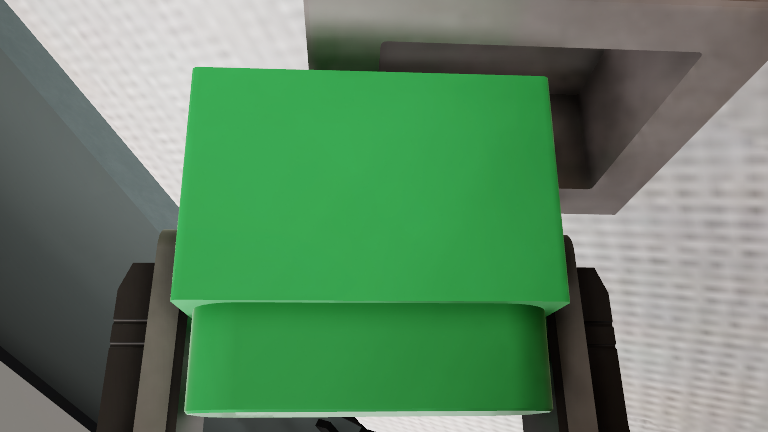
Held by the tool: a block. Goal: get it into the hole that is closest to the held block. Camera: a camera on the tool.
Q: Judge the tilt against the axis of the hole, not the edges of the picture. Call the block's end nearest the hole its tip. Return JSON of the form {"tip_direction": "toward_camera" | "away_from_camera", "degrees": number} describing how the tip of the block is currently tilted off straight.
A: {"tip_direction": "toward_camera", "degrees": 4}
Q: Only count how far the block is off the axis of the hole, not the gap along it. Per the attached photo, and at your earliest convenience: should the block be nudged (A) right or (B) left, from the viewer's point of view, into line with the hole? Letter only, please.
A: A
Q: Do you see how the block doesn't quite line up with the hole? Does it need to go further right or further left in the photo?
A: It needs to go further right.
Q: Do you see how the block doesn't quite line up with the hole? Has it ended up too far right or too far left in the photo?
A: It's ended up too far left.
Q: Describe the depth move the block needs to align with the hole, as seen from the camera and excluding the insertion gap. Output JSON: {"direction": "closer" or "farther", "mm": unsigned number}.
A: {"direction": "farther", "mm": 12.0}
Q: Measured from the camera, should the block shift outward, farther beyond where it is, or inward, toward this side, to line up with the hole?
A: Outward
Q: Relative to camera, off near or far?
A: Near
